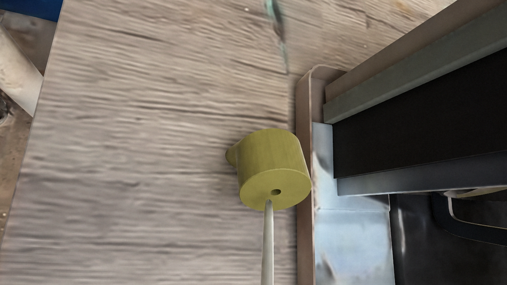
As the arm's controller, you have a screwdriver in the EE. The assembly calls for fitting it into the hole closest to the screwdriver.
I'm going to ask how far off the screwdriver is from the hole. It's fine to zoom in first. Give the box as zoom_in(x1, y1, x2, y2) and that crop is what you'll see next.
zoom_in(220, 185, 320, 285)
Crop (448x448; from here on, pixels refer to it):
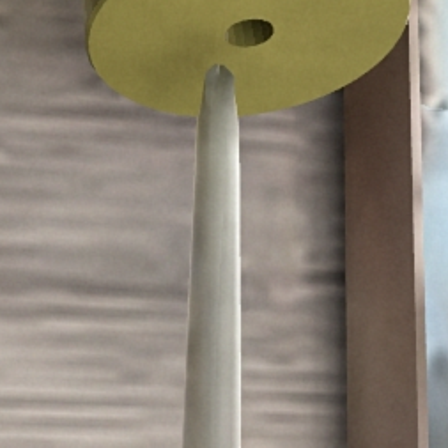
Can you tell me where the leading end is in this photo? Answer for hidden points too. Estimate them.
(218, 67)
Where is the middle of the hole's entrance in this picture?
(249, 33)
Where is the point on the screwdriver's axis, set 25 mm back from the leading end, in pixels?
(216, 200)
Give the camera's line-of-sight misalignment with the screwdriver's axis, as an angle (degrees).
34
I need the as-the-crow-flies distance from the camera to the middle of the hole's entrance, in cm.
16.3 cm
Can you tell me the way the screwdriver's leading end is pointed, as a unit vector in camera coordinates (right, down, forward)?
[0.06, -0.38, 0.92]
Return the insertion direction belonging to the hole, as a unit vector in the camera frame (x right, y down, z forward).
[-0.10, -0.72, 0.68]
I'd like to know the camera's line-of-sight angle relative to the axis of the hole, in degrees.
57
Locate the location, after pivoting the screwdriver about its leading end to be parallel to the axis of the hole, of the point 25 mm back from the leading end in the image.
(250, 261)
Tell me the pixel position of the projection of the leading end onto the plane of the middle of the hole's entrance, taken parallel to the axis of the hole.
(215, 44)
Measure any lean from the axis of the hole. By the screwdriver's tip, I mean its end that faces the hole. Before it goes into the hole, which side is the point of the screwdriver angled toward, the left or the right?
It's angled toward the right.
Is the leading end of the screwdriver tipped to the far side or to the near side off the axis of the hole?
far side
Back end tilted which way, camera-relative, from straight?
Toward the camera.
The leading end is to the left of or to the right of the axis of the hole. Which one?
left
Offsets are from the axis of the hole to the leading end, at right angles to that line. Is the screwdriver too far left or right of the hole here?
left
